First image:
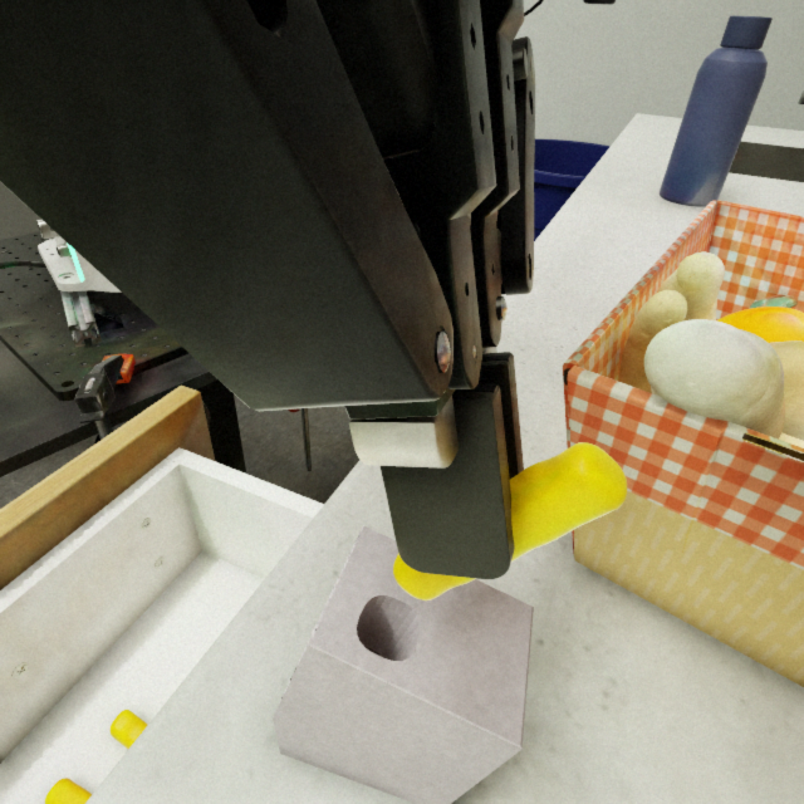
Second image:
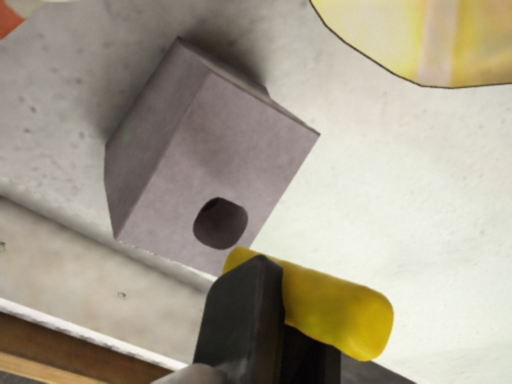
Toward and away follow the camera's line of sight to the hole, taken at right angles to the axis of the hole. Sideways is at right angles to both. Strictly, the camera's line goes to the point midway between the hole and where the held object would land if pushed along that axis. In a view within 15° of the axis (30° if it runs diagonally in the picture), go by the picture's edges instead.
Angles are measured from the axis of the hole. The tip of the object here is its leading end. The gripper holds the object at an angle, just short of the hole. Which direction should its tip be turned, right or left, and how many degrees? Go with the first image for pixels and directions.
Right, 21 degrees
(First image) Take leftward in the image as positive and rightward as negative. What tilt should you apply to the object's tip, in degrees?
-21°
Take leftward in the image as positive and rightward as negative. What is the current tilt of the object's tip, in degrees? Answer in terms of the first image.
21°
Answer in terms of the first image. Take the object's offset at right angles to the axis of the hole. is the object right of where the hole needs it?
no
